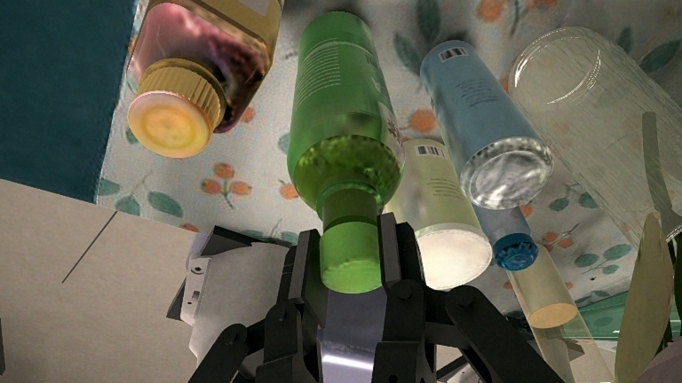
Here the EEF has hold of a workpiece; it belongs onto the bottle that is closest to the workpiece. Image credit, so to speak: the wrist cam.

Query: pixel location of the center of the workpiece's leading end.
[352, 241]
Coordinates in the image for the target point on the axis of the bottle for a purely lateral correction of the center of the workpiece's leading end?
[352, 241]
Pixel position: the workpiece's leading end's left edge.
[319, 244]
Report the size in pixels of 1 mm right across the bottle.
2.2
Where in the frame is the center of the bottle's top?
[352, 235]
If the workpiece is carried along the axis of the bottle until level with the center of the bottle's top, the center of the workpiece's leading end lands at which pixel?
[352, 235]
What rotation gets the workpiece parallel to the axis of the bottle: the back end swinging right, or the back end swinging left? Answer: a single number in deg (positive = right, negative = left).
0
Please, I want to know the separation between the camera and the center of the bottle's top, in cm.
18.0 cm
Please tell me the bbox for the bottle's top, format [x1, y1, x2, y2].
[323, 215, 381, 254]
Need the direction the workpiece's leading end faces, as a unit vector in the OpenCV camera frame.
[-0.05, -0.75, 0.66]
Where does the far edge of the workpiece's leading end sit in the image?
[354, 259]
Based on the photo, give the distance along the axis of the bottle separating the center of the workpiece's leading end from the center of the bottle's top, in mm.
3.7 mm
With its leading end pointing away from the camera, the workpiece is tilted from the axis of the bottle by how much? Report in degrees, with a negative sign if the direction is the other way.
-6
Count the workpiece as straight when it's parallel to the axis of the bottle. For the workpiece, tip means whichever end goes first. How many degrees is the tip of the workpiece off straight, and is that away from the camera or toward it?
6°, toward the camera
